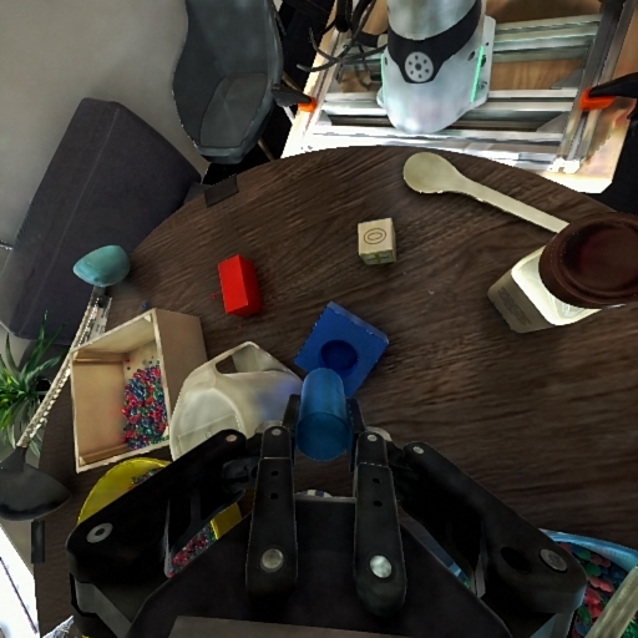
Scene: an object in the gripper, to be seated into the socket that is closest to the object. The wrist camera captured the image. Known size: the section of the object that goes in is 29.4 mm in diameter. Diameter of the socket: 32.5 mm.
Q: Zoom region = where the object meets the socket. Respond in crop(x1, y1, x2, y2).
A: crop(240, 320, 400, 480)
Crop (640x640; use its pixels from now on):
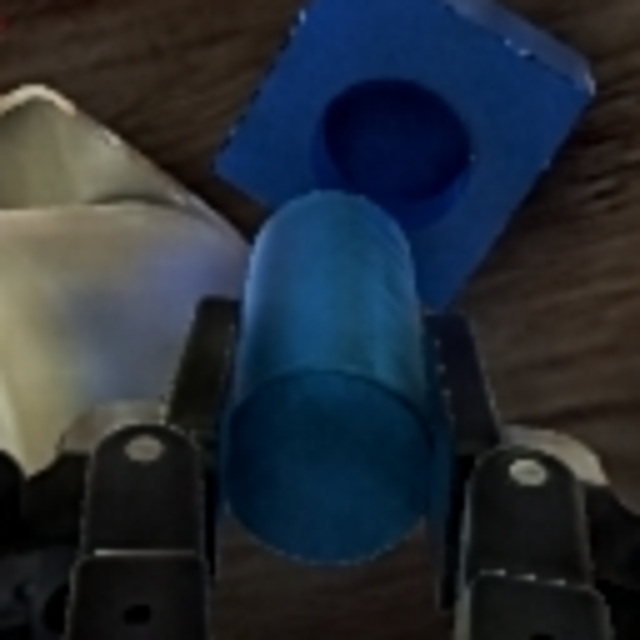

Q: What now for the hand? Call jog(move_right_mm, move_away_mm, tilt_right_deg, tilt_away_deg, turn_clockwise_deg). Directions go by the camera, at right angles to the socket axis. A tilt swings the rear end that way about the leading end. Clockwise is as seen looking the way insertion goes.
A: jog(3.9, -15.5, -8, 1, 0)

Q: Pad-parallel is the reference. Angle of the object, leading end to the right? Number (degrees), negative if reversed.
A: 0.7
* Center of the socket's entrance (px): (390, 156)
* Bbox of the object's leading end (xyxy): [252, 190, 411, 336]
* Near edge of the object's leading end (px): (355, 193)
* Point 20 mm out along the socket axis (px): (378, 192)
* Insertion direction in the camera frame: [0.17, -0.19, 0.97]
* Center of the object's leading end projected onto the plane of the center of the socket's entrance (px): (348, 218)
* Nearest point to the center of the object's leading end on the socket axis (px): (377, 197)
